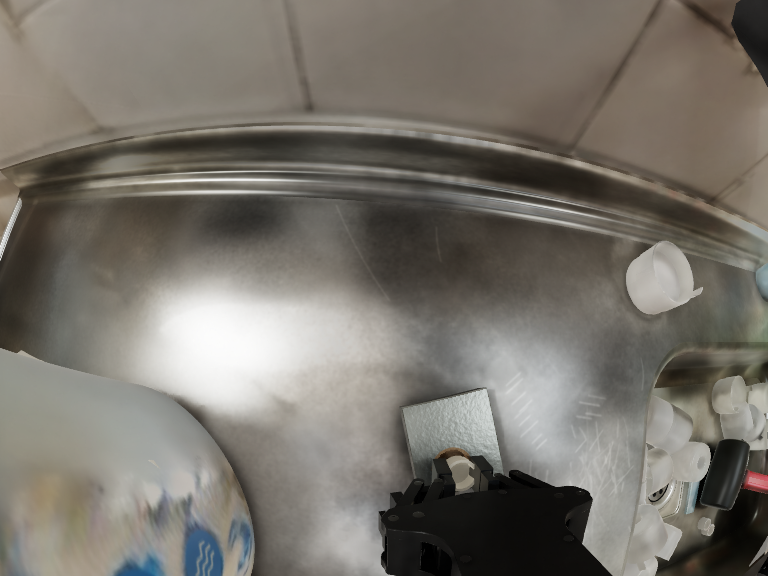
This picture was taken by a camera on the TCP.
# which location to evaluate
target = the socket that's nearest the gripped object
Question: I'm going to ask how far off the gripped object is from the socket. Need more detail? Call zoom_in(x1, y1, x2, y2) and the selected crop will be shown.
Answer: zoom_in(400, 440, 500, 540)
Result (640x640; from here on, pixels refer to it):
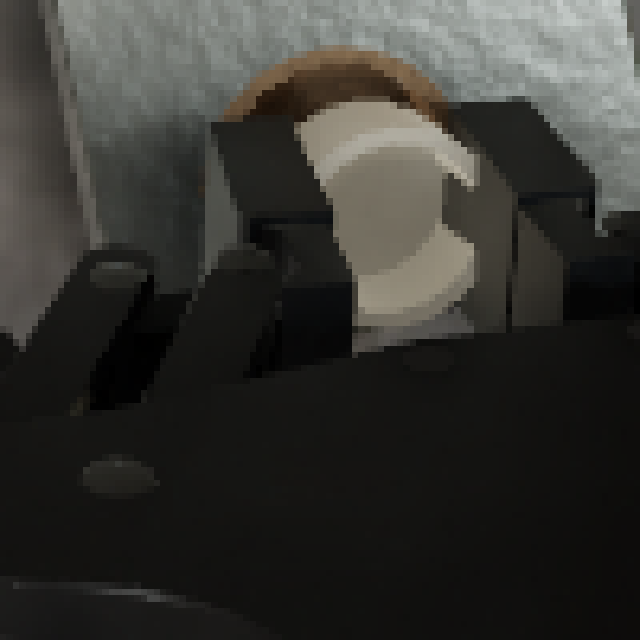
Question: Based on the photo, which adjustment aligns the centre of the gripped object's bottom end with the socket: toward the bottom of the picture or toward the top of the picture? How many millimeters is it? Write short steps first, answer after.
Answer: Leading end at [357, 193], socket at [335, 175]
Gap along the axis ≈ 1.2 mm
Pushed straight in, it lands at [355, 191]
Its miss has a component of 17.8 px toward the bottom of the picture
Scale that way ≈ 10.13 px/mm
Offset = 17.8 / 10.13 = 1.8 mm
So: 1.8 mm up
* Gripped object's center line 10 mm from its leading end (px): [383, 218]
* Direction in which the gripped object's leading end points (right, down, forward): [-0.02, 0.30, 0.95]
